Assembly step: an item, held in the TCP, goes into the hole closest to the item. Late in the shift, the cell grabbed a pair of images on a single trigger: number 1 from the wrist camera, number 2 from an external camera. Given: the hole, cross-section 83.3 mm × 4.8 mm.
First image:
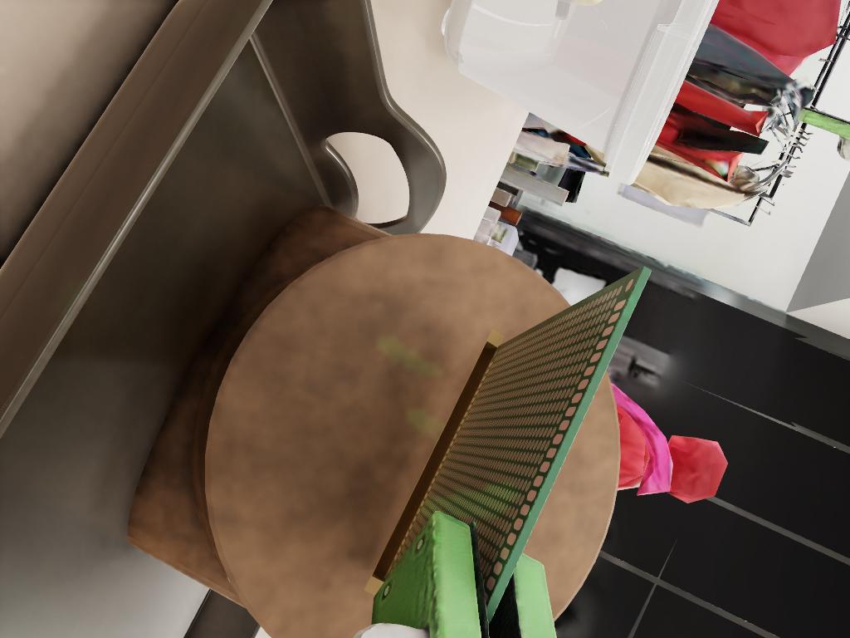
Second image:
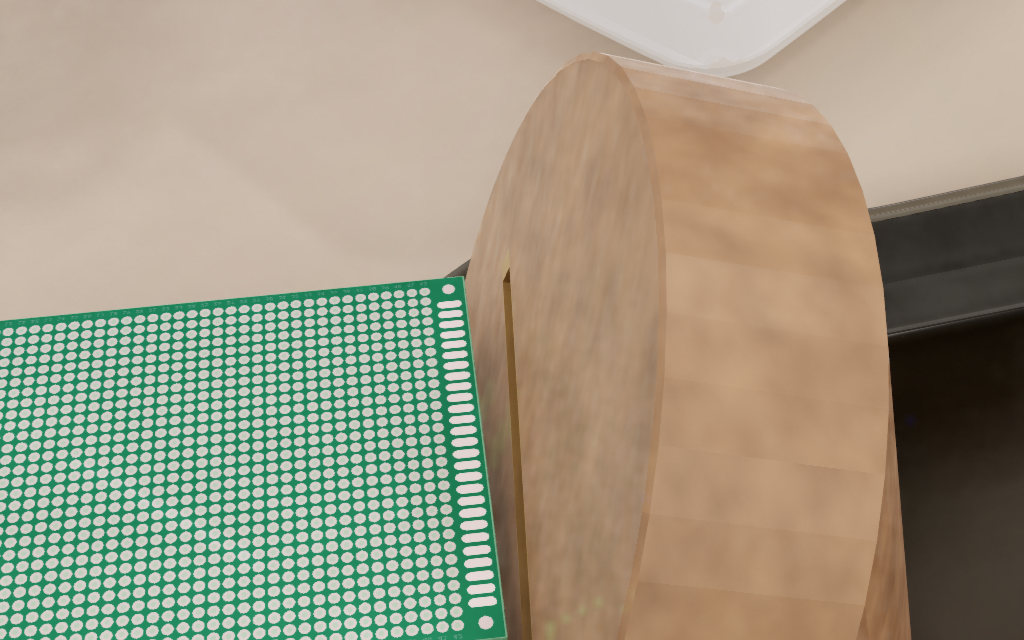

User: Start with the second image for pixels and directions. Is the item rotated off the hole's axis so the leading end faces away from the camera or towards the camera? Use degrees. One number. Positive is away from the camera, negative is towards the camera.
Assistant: -12

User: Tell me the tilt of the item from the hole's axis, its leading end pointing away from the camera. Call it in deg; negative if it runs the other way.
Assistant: -12

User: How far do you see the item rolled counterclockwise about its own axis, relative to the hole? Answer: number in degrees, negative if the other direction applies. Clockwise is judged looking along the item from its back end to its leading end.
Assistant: +1

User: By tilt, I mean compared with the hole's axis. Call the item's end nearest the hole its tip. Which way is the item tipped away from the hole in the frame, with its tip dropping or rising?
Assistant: rising

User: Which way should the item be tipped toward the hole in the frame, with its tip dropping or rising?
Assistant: dropping

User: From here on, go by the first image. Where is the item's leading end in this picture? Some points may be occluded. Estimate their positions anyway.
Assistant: (445, 459)

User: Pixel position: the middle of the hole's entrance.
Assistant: (437, 457)

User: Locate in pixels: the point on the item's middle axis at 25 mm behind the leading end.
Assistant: (457, 462)

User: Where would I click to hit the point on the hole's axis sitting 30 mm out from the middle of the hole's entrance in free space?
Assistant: (481, 468)

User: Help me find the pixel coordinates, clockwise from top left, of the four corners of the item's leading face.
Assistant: (497, 346), (502, 348), (389, 579), (384, 576)

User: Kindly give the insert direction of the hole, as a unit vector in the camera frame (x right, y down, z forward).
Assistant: [-0.40, 0.06, 0.92]

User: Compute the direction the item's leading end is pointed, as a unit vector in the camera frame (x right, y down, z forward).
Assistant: [-0.11, 0.15, 0.98]

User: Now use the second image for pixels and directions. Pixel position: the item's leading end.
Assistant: (484, 442)

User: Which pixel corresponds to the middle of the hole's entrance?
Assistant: (516, 445)

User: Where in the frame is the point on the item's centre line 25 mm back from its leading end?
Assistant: (347, 456)

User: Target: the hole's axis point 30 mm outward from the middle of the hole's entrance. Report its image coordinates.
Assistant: (355, 424)

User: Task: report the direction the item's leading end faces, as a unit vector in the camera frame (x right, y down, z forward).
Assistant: [0.99, -0.10, 0.06]

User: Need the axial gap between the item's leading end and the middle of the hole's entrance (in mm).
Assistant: 6.1

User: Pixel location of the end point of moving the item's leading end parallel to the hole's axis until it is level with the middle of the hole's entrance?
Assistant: (515, 446)

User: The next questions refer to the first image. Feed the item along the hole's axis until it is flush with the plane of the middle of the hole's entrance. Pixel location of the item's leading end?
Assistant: (437, 457)

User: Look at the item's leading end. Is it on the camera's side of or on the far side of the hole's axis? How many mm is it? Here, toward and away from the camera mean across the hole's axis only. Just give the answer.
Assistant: 0.2 mm to the camera's side
